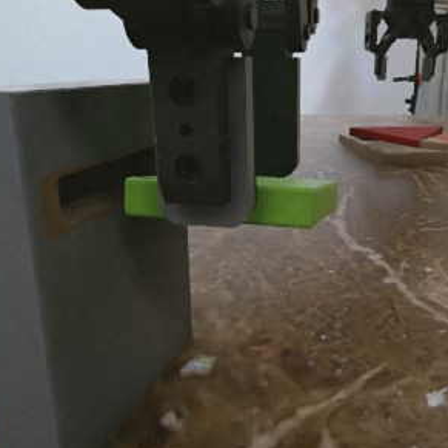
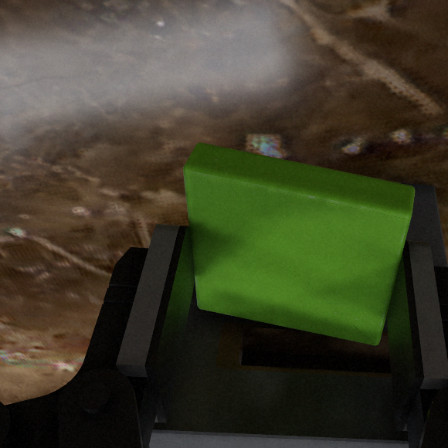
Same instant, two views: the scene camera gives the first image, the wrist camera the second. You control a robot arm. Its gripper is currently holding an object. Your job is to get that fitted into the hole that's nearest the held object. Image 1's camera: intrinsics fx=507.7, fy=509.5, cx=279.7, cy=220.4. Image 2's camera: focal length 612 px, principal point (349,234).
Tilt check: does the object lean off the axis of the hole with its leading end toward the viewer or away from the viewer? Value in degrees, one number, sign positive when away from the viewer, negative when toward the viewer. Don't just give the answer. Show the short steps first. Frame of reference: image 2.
If it were straight, the object would be seen about 37° from end-on
It's seen about 36° from end-on
Its tail end leans 37 - 36 = 1° toward the viewer, so its leading end points away from the viewer
=> 1

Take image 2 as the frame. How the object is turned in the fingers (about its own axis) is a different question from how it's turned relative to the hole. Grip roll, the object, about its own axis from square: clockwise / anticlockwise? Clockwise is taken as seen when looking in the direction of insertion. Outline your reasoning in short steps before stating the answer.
Across its leading end, its midline runs from (202,295) to (380,333)
Square in the fingers, that would run from (198,309) to (381,319)
So it's rolled about 10° clockwise
=> clockwise

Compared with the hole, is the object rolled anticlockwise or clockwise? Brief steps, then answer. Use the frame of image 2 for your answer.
Across its leading end, its midline runs from (202,295) to (380,333)
Matched to the hole, that would run from (198,308) to (381,319)
So it's rolled about 10° clockwise
=> clockwise

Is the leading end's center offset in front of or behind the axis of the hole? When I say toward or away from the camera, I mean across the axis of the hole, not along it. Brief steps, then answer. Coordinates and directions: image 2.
Image 2: leading end at (291,314), hole at (335,351)
Image 1: leading end at (165,191), hole at (119,179)
Let g be the gap along the axis, d the offset away from image 2's camera, and s the offset to the right in image 2
s ≈ -13.1 mm
In image 2 it looks 7.0 mm out along the axis: 0.56 g + 0.83 d + 0.06 s = 7.0
In image 1 it looks 13.3 mm out along the axis: 0.86 g + 0.08 d - 0.5 s = 13.3
Solving: g = 7.4 mm, d = 4.4 mm
=> behind

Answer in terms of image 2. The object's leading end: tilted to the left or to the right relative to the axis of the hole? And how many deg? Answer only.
0°
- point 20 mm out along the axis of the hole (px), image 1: (186,184)
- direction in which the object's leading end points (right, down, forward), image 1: [-0.97, -0.07, 0.22]
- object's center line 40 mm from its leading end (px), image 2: (300,205)
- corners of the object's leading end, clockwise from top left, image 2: (208,282), (383,318), (378,348), (196,310)
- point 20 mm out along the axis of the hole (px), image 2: (344,305)
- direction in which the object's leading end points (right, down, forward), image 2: [-0.12, 0.69, 0.72]
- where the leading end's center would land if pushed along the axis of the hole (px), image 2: (289,330)
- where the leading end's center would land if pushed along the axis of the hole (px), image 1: (142,189)

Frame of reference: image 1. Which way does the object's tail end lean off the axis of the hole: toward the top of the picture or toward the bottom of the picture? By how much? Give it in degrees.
up, 1°
